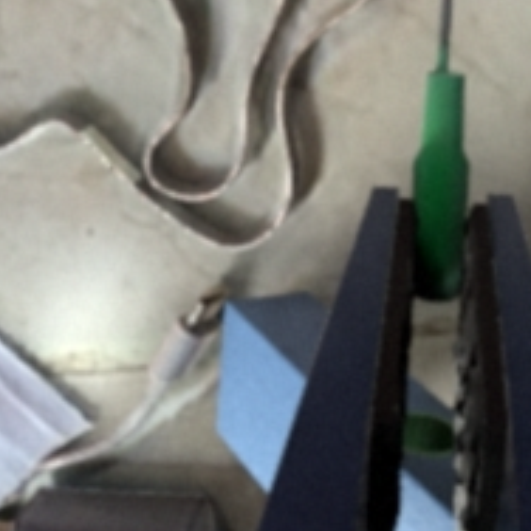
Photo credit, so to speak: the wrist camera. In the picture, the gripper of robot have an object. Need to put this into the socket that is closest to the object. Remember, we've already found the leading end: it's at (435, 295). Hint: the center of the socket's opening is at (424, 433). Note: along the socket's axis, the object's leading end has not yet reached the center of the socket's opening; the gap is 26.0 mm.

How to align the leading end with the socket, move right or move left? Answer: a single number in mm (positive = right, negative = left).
2.1
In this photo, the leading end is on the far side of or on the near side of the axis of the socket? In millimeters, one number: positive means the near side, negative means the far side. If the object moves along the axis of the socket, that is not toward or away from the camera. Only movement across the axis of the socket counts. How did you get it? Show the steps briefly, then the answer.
Leading end at (435, 295), socket at (424, 433)
Gap along the axis ≈ 26.0 mm
Pushed straight in, it lands at (407, 450)
Its miss has a component of 19.7 px to the near side
Scale that way ≈ 3.4 px/mm
Offset = 19.7 / 3.4 = 5.8 mm
So: 5.8
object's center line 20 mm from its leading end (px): (442, 156)
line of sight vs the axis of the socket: 59 degrees
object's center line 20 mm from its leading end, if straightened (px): (459, 158)
